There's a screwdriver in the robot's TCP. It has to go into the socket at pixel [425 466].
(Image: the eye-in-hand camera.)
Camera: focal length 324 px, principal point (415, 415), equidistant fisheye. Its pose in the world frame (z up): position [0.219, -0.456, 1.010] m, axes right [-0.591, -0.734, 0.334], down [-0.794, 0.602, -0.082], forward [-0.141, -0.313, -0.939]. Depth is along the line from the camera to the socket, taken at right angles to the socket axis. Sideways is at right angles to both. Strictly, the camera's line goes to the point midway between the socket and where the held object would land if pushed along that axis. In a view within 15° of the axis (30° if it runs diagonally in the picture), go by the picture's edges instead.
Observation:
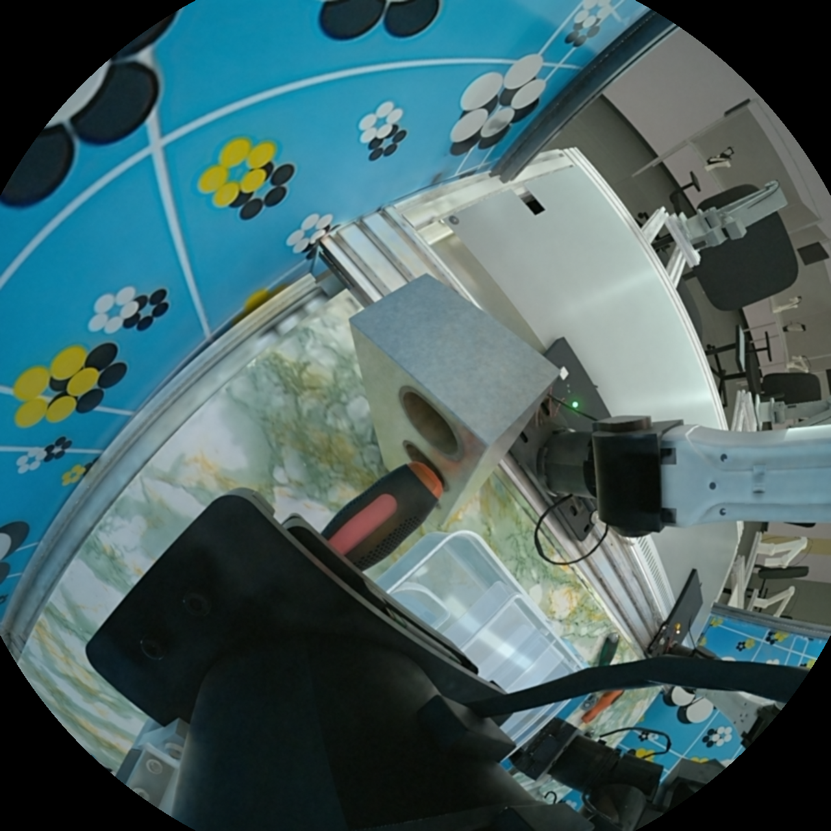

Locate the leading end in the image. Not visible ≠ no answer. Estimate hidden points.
(433, 472)
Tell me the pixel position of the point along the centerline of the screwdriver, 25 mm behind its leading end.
(392, 508)
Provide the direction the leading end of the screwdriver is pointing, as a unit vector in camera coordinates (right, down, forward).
[0.75, -0.66, 0.11]
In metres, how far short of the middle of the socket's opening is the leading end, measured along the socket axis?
0.003 m
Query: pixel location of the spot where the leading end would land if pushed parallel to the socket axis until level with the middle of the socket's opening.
(438, 467)
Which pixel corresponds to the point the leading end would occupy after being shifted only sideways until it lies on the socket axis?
(420, 470)
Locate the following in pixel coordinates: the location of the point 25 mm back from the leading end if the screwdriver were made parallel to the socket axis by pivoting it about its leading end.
(391, 509)
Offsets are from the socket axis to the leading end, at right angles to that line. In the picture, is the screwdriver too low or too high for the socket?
It's too low in the picture.
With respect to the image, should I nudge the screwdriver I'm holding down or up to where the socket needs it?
up
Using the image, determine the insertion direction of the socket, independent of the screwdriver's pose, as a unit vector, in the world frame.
[0.00, -1.00, 0.00]
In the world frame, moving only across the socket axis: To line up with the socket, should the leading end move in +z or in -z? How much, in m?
0.019 m -z
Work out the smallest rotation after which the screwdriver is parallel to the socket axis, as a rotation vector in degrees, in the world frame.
[12, 0, -4]
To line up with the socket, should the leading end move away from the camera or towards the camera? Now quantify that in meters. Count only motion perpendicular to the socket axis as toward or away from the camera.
0.019 m away
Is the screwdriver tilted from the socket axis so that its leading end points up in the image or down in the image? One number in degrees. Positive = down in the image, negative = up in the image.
0
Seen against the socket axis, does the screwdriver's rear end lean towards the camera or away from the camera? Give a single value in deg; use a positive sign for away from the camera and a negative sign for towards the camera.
+12
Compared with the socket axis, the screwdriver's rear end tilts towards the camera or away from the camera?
Away
